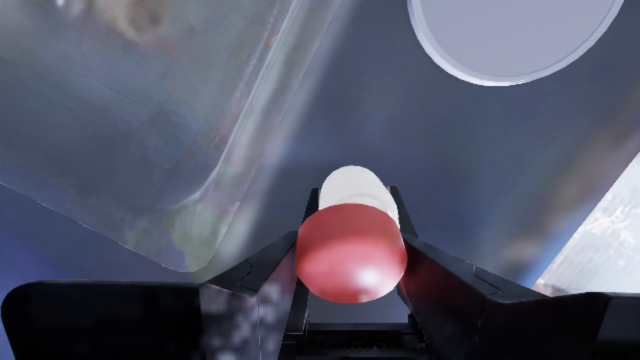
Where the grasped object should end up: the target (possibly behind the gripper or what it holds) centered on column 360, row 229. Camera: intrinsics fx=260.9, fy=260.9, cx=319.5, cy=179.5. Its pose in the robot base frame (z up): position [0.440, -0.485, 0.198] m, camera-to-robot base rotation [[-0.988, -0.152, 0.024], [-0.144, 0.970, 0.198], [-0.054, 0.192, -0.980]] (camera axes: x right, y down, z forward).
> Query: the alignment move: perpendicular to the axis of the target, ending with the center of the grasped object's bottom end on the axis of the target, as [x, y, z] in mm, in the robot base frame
[-5.9, -2.2, 0.0]
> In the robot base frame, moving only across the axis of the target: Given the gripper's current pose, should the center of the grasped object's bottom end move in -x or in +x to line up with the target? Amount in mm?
-x, 6 mm
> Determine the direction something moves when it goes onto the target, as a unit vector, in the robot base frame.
[0.00, 0.00, -1.00]
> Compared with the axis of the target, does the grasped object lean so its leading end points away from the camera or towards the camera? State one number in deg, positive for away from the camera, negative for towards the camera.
-25
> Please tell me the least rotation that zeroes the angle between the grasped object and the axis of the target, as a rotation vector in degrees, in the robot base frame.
[25, 6, 0]
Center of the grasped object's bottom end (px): [348, 241]
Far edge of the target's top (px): [367, 264]
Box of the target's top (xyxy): [323, 193, 399, 264]
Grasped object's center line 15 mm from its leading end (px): [351, 273]
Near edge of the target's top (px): [353, 192]
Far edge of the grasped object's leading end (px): [355, 271]
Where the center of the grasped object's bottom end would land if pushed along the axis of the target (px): [346, 232]
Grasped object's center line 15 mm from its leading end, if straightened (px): [350, 259]
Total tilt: 26 degrees
